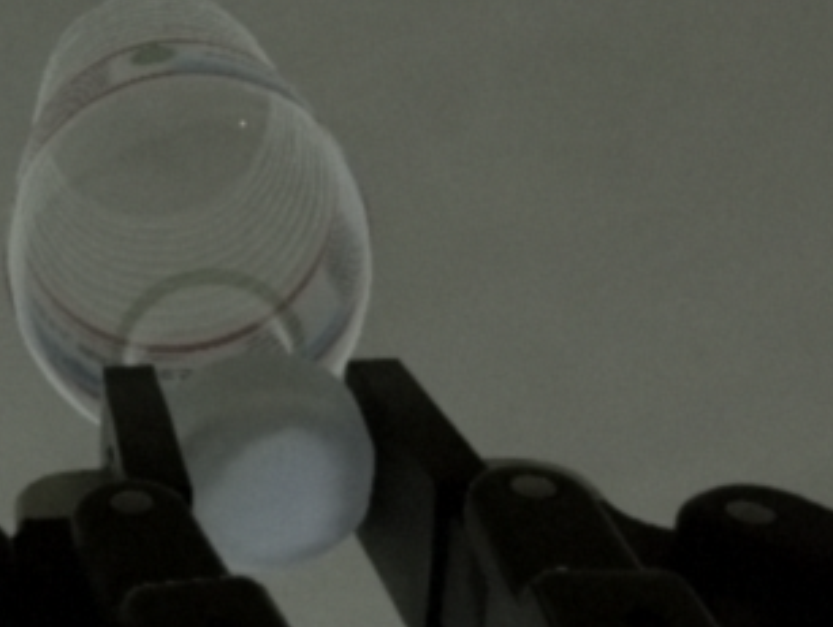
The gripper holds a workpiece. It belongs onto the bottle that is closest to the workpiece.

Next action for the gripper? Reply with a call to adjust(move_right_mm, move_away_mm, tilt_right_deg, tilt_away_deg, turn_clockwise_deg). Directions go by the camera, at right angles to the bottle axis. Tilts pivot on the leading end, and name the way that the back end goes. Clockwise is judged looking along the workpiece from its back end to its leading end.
adjust(-3.3, -6.5, -1, -8, 0)
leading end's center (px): (253, 440)
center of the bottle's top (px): (215, 393)
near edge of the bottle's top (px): (195, 317)
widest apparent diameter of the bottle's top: 170 px
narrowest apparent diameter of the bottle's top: 151 px
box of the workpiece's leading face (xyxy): [147, 349, 360, 524]
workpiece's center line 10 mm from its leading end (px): (267, 486)
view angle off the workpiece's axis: 37 degrees
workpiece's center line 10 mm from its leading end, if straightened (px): (263, 477)
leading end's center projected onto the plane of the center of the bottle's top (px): (250, 429)
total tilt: 9 degrees
